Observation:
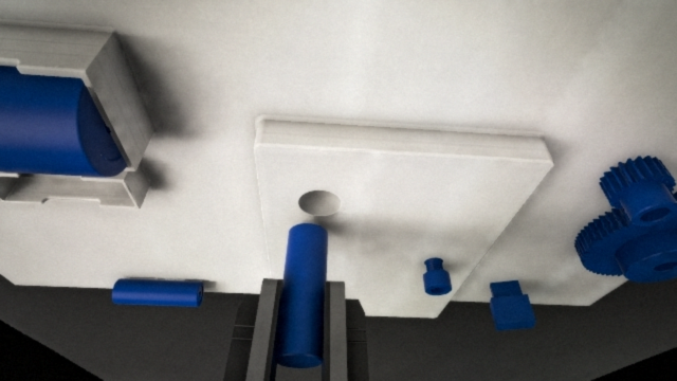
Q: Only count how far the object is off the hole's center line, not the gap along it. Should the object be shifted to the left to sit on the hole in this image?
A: No
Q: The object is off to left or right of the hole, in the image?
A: Left
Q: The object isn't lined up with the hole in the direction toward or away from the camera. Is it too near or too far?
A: Too far
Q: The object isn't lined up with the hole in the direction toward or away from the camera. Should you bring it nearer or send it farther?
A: Nearer
